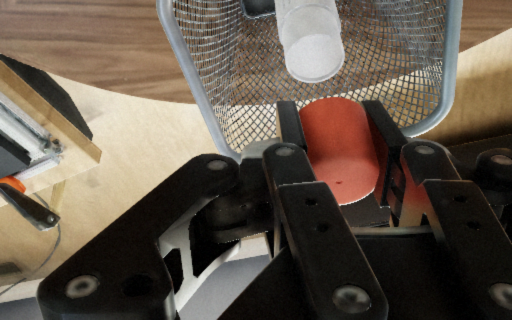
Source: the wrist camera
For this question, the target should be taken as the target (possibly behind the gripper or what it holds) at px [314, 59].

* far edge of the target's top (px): x=319, y=82
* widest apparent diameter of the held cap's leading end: 76 px
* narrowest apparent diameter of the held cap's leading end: 54 px

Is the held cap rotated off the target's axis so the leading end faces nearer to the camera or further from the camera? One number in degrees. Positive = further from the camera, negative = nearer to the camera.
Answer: 0.6

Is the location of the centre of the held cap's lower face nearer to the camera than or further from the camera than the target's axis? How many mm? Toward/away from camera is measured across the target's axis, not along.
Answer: 6.2 mm further

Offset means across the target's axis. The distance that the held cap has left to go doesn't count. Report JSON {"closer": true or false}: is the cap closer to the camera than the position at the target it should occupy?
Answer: {"closer": false}
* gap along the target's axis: 30.7 mm
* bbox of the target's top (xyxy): [285, 33, 344, 82]
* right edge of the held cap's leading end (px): x=367, y=117
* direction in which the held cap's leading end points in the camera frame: [-0.02, -0.74, 0.67]
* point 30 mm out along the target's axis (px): x=325, y=111

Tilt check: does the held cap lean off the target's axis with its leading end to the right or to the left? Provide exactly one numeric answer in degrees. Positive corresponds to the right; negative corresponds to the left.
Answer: 0.8

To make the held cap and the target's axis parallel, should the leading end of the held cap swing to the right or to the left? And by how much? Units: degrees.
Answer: 0.8 degrees left
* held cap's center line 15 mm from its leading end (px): x=334, y=156
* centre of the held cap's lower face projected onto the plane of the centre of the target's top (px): x=318, y=71
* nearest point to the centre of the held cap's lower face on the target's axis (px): x=325, y=113
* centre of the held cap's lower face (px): x=329, y=125
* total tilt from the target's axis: 1.0 degrees
